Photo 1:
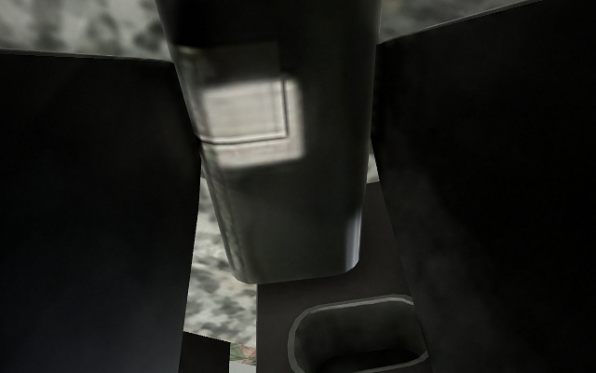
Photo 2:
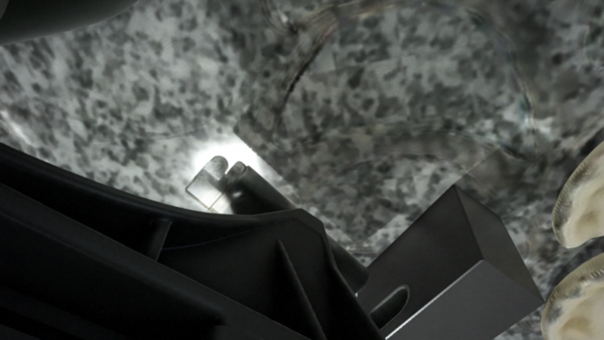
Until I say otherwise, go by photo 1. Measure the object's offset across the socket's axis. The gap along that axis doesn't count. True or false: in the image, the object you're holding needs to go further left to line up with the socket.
False
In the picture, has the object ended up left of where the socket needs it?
Yes
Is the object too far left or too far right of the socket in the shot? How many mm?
Left, 8.0 mm
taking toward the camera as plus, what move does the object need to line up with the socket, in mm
+12.8 mm
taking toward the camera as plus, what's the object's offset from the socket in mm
-12.8 mm
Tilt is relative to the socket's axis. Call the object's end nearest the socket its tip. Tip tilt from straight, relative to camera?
2° away from the camera.
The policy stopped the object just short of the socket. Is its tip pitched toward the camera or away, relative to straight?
Its tip is pitched away from the camera.
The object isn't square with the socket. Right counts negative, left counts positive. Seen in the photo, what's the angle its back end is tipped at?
-8°
